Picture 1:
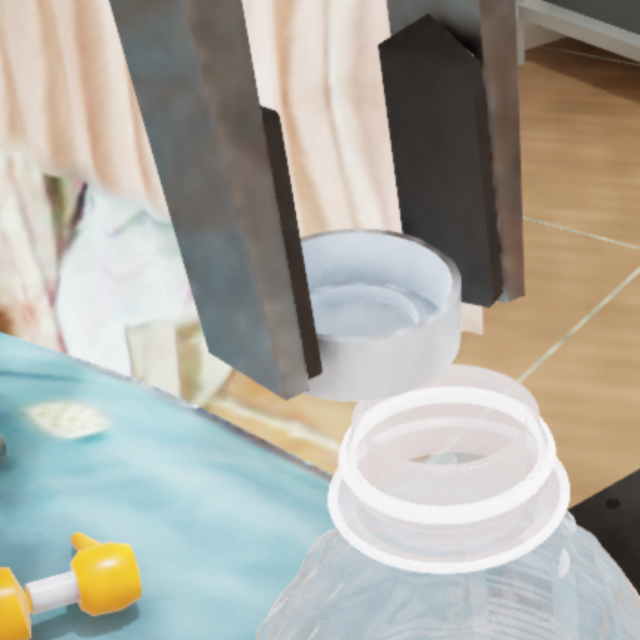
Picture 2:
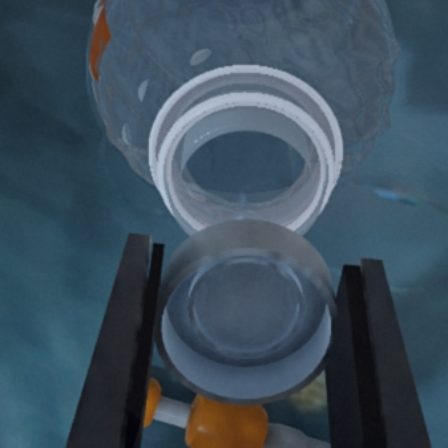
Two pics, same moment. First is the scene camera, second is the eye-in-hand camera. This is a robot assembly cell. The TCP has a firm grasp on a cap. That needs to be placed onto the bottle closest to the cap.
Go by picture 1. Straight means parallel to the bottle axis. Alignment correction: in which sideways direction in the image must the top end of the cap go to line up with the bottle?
Left
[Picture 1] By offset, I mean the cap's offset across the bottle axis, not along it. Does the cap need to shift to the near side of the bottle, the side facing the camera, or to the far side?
near
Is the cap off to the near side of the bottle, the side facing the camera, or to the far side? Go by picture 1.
far
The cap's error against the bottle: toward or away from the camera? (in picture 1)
Away
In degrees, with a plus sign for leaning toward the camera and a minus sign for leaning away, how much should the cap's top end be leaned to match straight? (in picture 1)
-2.9°
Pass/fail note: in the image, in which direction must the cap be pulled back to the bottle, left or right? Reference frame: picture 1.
Right
